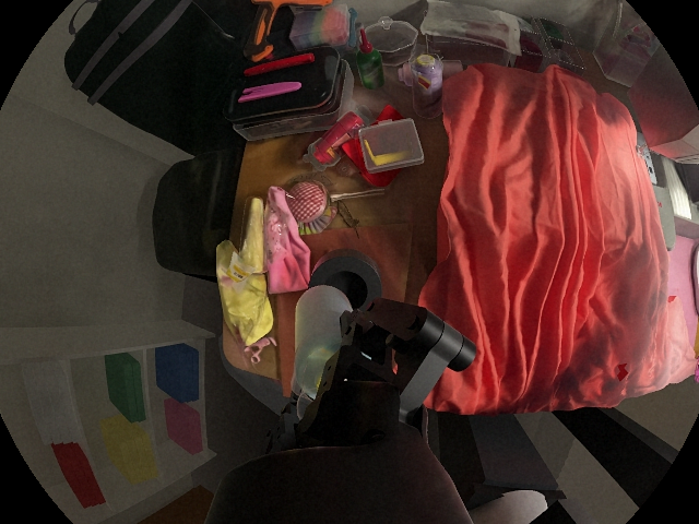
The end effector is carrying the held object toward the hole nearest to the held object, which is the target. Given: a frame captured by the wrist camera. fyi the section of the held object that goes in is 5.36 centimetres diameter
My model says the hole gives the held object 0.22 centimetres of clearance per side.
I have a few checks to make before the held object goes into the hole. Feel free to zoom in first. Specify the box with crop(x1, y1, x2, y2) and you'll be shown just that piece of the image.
crop(240, 210, 430, 400)
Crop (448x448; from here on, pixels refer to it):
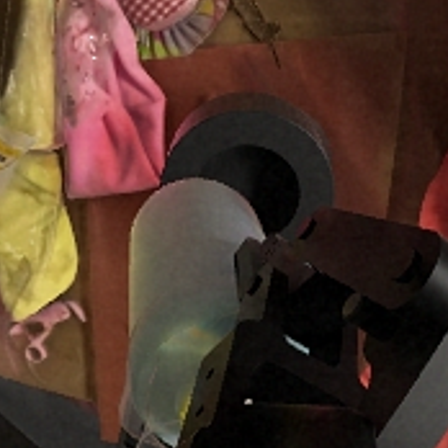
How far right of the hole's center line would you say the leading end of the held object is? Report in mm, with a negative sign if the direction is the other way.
-23
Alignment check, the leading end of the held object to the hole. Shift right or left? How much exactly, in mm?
right, 23 mm
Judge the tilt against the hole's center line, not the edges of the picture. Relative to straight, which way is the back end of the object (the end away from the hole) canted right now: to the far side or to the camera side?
Camera side
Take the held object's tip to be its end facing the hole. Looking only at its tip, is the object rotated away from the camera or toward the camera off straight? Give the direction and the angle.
Away from the camera, 5.0°
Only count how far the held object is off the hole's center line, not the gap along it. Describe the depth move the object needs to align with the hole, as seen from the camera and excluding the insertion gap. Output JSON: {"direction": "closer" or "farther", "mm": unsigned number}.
{"direction": "farther", "mm": 14}
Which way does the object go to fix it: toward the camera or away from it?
Away from the camera, 14 mm.
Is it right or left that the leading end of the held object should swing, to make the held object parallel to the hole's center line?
right
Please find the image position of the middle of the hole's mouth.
(247, 195)
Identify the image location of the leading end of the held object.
(195, 236)
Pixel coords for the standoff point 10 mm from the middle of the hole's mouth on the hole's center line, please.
(247, 202)
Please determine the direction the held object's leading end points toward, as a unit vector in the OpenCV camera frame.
[-0.17, -0.21, 0.96]
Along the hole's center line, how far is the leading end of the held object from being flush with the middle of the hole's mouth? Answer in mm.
Can't tell exactly at this size: probably 65 to 100 mm. A closer look would settle it.
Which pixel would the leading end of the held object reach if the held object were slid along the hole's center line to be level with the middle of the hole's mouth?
(206, 168)
